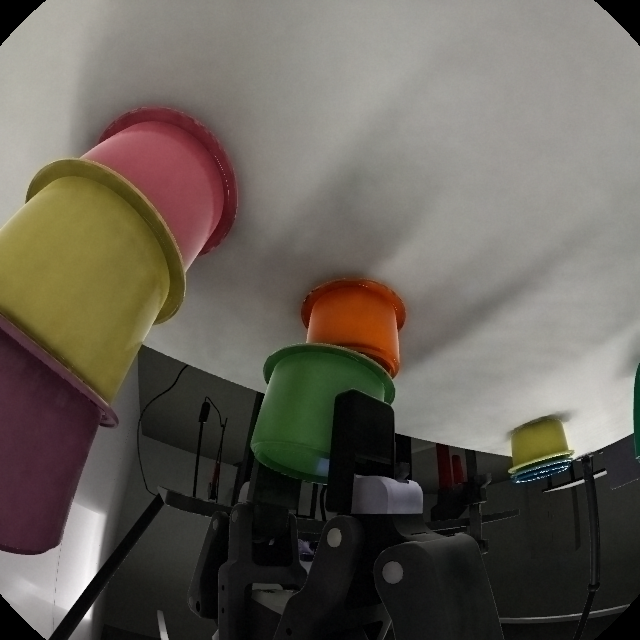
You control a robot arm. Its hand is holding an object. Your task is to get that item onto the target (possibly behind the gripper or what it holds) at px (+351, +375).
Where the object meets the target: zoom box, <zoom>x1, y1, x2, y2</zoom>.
<zoom>200, 290, 410, 500</zoom>
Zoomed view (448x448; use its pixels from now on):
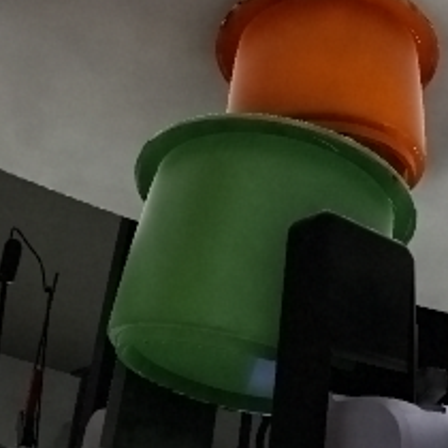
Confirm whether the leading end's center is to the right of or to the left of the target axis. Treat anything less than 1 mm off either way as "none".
left
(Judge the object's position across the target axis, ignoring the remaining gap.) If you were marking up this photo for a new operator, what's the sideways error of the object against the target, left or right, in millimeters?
Left, 9.3 mm
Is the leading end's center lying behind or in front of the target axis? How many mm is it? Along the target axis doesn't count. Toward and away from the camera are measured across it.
0.7 mm in front
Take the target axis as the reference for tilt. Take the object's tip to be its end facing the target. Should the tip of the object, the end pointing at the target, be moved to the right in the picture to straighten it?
No
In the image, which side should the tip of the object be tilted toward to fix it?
Left
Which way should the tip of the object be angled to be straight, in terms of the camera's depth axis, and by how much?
Toward the camera, 5°
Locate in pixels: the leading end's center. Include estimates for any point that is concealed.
[274, 202]
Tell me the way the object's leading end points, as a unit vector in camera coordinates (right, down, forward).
[0.21, -0.70, 0.69]
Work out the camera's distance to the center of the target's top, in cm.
12.4 cm
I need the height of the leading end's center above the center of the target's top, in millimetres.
5.8
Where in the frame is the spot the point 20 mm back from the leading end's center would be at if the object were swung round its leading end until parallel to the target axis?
[264, 300]
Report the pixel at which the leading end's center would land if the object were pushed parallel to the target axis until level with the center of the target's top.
[276, 176]
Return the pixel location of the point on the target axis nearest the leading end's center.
[321, 207]
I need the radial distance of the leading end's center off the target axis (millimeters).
9.3
